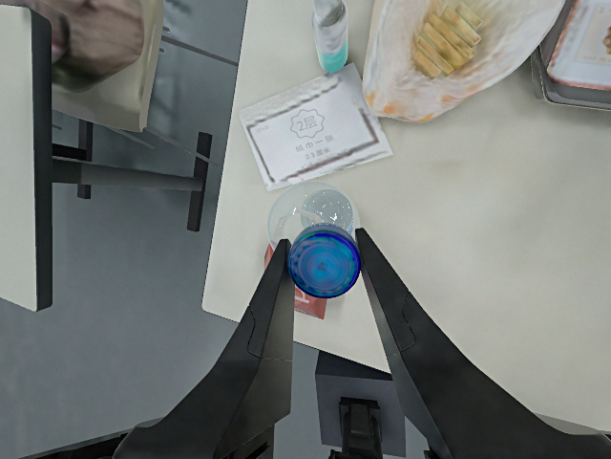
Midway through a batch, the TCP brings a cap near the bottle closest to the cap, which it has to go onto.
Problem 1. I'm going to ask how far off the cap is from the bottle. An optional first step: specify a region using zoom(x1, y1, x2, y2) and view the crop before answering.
zoom(240, 170, 430, 360)
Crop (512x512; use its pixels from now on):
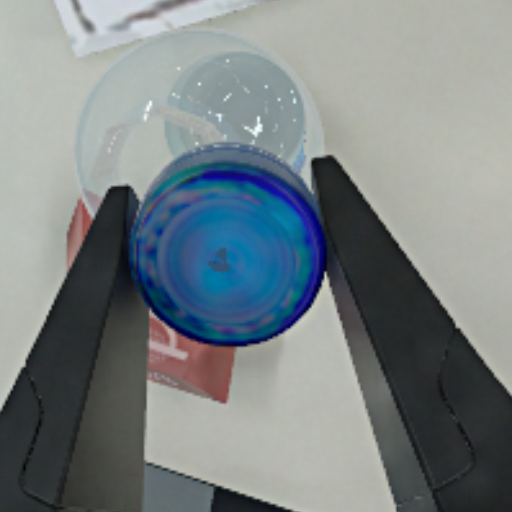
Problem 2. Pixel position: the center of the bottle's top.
(157, 179)
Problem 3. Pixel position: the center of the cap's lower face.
(228, 226)
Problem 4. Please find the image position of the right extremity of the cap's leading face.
(318, 229)
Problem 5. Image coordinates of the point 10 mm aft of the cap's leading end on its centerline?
(226, 248)
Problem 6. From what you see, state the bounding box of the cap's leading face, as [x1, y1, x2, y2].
[142, 141, 317, 306]
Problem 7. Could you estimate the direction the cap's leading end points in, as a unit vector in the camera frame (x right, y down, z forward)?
[0.12, -0.25, 0.96]
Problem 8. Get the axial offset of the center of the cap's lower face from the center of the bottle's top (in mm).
5.0
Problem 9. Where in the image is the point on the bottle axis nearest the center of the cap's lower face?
(150, 183)
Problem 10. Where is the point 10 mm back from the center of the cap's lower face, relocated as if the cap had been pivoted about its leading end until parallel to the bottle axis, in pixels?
(221, 242)
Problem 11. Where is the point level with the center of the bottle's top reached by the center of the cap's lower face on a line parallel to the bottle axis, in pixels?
(231, 219)
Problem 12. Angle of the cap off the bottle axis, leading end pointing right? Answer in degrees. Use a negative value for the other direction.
-5
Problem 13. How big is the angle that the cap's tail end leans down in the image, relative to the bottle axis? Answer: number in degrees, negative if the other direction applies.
6
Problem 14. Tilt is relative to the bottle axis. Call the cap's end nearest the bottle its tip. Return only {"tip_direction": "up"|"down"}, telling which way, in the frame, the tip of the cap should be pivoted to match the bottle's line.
{"tip_direction": "down"}
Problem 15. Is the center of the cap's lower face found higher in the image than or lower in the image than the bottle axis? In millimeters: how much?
7.4 mm lower
